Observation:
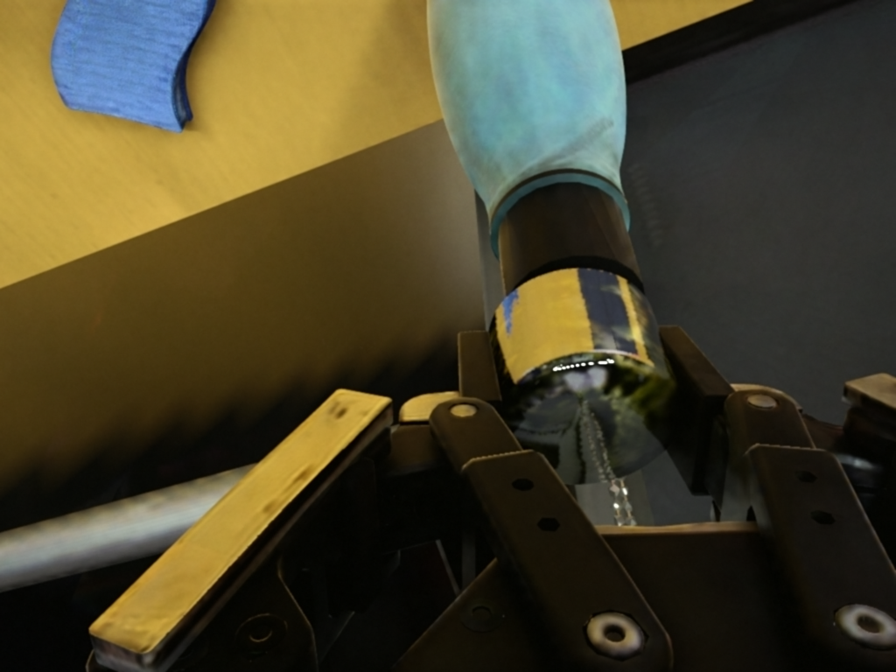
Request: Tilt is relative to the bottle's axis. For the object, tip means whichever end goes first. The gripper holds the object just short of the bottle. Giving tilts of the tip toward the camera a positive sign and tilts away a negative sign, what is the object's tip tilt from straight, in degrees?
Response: -7°

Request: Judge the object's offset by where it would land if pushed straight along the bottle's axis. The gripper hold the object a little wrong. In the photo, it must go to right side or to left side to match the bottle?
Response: Right side

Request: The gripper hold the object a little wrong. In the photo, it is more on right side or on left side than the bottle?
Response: Left side
